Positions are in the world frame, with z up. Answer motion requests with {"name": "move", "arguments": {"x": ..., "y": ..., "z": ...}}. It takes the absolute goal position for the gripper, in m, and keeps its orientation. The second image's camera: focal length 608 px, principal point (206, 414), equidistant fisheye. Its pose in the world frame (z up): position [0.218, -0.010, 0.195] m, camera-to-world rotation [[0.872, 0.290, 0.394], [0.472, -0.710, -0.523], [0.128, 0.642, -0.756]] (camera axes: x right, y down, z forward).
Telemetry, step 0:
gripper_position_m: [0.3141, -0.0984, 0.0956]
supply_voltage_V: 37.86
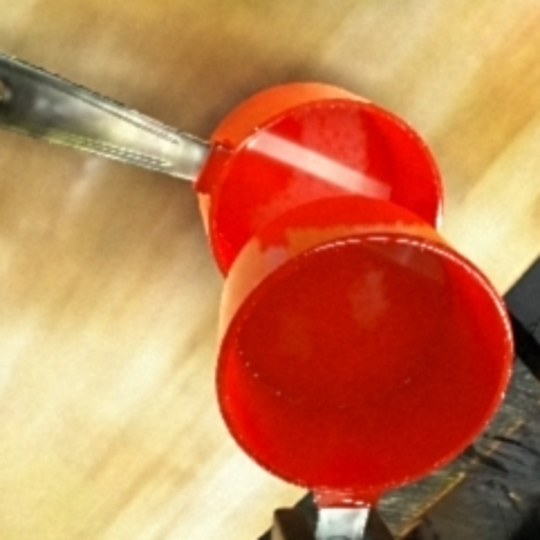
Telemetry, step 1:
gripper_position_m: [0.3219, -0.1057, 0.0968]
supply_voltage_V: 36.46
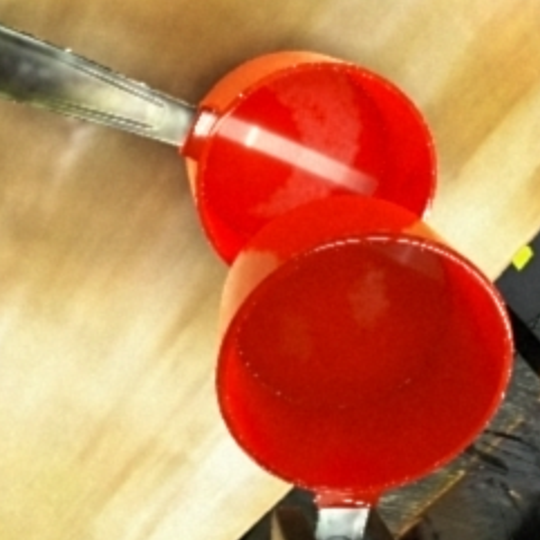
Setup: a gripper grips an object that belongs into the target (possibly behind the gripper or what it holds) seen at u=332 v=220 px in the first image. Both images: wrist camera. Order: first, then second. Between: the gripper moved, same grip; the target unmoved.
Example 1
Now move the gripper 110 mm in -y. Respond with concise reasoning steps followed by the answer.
Now at [0.3219, -0.1057, 0.0968]
Move by [0.0000, -0.1100, 0.0000]
x: 0.3219 + 0.0000 = 0.3219
y: -0.1057 - 0.1100 = -0.2157
z: 0.0968 + 0.0000 = 0.0968
=> {"name": "move", "arguments": {"x": 0.3219, "y": -0.2157, "z": 0.0968}}
